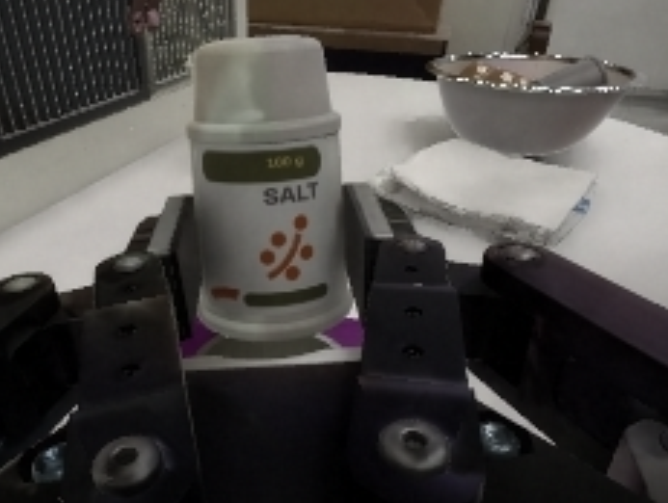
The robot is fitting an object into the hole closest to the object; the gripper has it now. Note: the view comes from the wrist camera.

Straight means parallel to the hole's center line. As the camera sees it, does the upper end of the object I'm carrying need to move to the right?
Yes

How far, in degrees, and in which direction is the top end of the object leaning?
4° to the left

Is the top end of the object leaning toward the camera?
No

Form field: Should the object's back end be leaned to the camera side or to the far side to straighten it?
The back end should be leaned 9° to the camera side.

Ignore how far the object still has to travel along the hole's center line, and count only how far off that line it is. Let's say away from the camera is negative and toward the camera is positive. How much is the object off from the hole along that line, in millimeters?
+4 mm

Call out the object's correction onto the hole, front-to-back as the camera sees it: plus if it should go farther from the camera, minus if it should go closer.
+4 mm

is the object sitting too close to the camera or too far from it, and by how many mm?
too close to the camera, 4 mm
